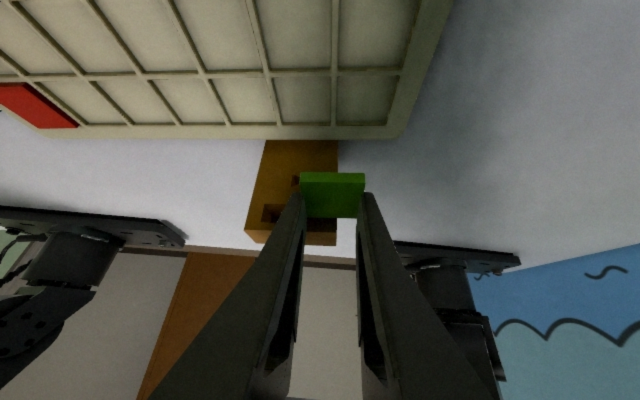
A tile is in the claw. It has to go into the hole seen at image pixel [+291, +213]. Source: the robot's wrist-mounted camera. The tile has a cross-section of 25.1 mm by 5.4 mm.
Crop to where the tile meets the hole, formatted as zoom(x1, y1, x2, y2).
zoom(200, 60, 440, 300)
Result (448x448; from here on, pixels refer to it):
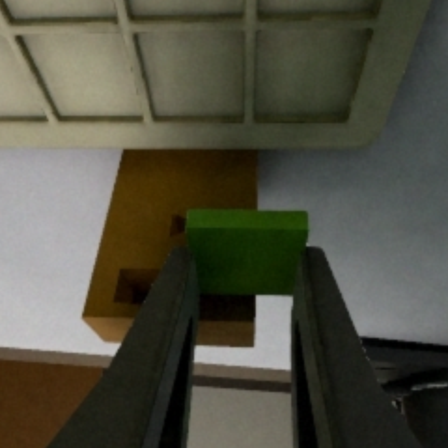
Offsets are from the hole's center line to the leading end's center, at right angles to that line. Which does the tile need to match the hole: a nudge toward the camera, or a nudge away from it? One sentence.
It needs a nudge away from the camera.
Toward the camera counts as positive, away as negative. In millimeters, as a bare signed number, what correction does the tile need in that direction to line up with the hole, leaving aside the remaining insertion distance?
-6.3
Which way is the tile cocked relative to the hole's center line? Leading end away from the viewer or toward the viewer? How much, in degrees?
Toward, 7 degrees
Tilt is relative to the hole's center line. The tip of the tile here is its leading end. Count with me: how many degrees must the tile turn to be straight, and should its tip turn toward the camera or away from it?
7 degrees, away from the camera.
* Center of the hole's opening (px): (171, 286)
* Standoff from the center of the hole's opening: 4.0 mm
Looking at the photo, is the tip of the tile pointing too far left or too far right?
It's pointing too far left.
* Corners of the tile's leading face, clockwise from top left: (197, 276), (294, 279), (295, 296), (195, 294)
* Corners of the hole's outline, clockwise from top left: (120, 268), (228, 270), (226, 306), (112, 303)
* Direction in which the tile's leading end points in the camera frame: [0.03, 0.60, 0.80]
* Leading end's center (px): (245, 286)
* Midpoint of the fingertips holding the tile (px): (246, 258)
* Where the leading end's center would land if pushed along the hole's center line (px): (245, 293)
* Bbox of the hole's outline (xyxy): [112, 268, 228, 306]
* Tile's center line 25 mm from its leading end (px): (247, 218)
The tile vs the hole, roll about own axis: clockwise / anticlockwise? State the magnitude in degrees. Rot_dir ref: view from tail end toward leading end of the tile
Anticlockwise, 1 degree
